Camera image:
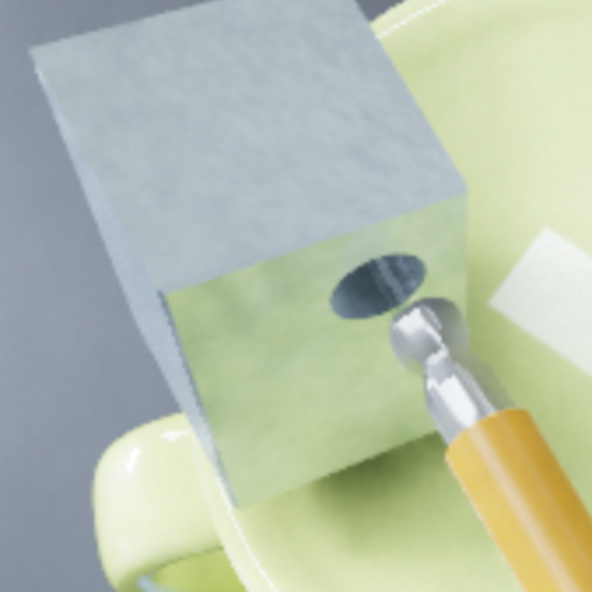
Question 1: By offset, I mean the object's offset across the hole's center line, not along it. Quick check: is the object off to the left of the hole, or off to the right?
It's off to the right.
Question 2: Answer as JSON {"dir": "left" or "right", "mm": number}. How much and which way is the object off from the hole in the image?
{"dir": "right", "mm": 1.5}
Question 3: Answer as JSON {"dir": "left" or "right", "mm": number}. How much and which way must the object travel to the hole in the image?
{"dir": "left", "mm": 1.5}
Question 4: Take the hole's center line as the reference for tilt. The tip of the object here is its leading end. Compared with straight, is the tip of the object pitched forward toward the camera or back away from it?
The tip is pitched forward toward the camera.
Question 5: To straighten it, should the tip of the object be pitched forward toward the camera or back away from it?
The tip should be pitched back away from the camera.
